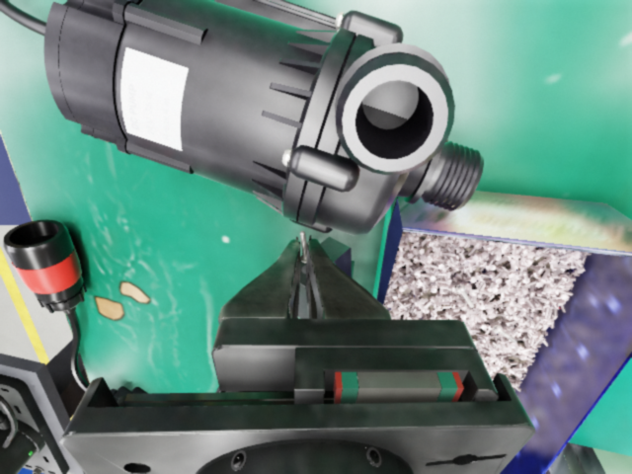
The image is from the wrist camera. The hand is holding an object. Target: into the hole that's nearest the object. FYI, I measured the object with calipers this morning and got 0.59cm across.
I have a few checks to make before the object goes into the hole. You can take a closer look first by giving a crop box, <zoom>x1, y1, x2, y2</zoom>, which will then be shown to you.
<zoom>260, 190, 360, 290</zoom>
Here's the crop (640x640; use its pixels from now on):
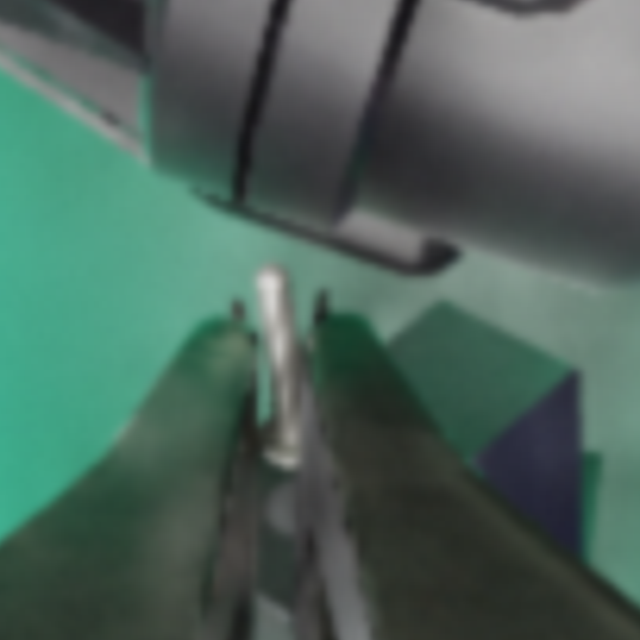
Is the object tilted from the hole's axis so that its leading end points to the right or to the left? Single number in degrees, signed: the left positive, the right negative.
-1
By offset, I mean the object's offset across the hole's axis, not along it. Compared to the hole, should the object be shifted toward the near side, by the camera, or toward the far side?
Toward the near side, 4 mm.
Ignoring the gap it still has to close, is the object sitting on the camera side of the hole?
No
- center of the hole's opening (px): [306, 505]
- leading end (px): [297, 451]
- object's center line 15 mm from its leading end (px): [277, 313]
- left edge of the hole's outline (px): [264, 511]
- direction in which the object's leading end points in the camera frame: [0.08, 0.75, 0.66]
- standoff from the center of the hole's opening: 2 mm
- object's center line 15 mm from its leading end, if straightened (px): [279, 312]
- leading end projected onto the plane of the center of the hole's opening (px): [300, 471]
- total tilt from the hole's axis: 1°
